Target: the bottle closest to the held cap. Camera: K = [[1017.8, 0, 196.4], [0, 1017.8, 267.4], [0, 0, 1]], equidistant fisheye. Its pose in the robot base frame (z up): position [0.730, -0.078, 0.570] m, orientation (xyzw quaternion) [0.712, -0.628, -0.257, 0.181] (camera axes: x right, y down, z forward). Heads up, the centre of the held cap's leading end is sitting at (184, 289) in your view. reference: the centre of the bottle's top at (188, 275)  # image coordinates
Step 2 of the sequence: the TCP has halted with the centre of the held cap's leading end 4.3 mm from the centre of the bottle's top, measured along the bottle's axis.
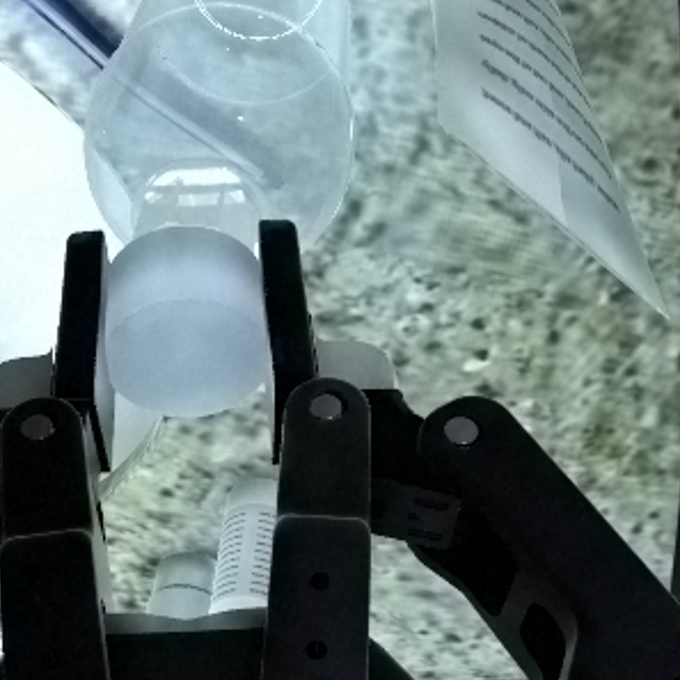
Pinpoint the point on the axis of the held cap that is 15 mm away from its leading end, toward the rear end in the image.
(186, 348)

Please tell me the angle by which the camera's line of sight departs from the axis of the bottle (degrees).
37°

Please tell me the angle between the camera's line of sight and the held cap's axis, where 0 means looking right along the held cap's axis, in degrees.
41°

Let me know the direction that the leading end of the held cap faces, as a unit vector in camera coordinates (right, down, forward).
[-0.03, -0.64, 0.77]

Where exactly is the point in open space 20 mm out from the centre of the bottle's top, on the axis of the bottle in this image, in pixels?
(170, 346)

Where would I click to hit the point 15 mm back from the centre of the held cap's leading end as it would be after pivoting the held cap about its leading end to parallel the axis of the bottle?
(171, 343)

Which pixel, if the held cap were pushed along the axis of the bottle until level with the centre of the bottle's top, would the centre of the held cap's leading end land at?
(188, 275)

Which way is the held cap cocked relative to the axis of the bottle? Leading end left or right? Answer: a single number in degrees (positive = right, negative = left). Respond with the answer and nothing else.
-10

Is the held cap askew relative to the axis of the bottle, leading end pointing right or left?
left

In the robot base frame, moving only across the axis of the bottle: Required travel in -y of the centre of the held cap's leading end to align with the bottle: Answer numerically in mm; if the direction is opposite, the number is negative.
0

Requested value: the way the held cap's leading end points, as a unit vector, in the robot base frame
[0.05, 0.17, -0.98]

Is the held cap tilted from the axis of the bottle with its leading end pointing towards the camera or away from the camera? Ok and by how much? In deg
towards, 2°

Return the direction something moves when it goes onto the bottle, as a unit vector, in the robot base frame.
[0.00, 0.00, -1.00]

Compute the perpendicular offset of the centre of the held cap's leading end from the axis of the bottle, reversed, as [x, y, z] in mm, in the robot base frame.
[0.0, 0.0, 0.0]
